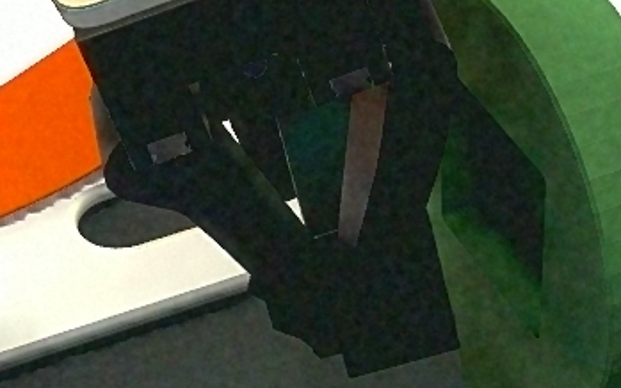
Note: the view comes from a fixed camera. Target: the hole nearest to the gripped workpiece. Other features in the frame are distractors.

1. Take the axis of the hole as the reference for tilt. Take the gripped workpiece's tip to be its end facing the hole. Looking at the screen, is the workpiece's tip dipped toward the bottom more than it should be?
Yes
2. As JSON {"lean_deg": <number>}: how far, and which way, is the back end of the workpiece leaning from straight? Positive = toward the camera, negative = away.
{"lean_deg": -18}
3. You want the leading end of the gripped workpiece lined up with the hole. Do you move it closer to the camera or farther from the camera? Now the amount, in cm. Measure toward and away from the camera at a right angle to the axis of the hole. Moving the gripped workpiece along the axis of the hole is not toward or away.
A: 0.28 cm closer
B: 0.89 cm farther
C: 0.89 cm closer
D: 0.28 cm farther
A
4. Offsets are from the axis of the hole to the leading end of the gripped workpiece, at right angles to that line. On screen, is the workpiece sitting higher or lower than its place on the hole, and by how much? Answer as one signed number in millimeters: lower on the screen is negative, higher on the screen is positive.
+1.8 mm
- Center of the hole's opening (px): [490, 200]
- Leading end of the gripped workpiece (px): [422, 211]
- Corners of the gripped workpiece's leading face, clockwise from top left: [383, 72], [427, 203], [463, 352], [418, 218]
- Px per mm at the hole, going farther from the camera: 2.1
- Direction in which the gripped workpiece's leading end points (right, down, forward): [0.96, -0.27, -0.06]
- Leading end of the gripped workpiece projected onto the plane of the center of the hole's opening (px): [481, 192]
